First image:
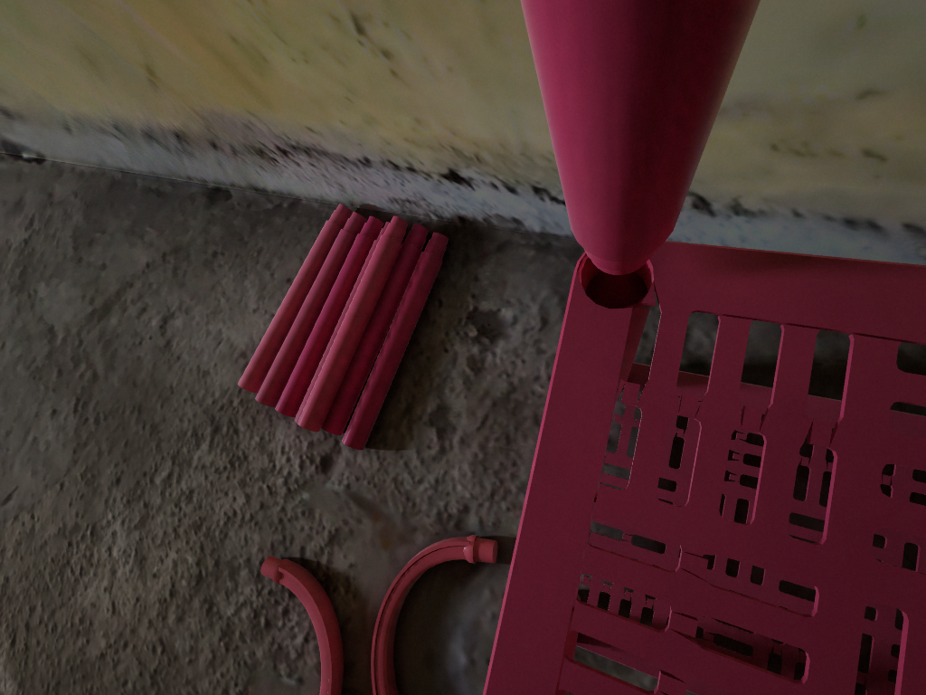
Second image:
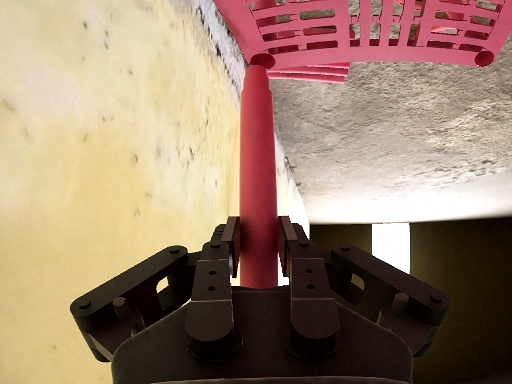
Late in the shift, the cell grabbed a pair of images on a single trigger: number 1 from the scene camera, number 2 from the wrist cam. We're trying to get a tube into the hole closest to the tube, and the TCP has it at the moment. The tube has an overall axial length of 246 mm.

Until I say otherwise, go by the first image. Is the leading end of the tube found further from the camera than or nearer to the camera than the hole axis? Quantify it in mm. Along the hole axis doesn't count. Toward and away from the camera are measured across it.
5.6 mm further
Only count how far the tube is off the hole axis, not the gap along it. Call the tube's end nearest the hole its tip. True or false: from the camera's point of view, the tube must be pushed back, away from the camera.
False
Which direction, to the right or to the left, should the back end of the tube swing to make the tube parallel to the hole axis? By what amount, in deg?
0°
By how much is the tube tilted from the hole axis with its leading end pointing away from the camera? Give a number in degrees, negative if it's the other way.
4
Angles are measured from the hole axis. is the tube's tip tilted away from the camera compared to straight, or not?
yes
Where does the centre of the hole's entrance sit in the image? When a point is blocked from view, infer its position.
[616, 275]
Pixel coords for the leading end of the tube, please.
[619, 245]
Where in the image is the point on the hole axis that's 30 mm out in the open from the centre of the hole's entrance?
[617, 236]
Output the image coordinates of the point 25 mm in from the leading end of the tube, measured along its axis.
[622, 210]
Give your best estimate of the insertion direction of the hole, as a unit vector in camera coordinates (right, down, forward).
[0.31, 0.18, 0.93]
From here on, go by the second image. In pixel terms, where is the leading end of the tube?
[255, 72]
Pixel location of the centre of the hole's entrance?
[262, 61]
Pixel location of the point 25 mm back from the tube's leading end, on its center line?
[256, 95]
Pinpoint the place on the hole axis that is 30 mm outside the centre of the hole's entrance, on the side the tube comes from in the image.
[261, 89]
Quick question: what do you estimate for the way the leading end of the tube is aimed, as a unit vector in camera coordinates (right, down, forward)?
[-0.01, -0.97, 0.26]
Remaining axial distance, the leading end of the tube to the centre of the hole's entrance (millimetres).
10.7 mm
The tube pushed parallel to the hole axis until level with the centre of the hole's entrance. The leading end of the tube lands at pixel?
[256, 62]
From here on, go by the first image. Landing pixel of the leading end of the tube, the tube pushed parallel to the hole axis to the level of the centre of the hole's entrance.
[619, 258]
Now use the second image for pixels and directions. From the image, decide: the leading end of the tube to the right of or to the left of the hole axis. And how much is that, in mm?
5.3 mm left
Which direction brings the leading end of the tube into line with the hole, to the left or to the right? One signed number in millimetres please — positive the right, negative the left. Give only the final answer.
5.3
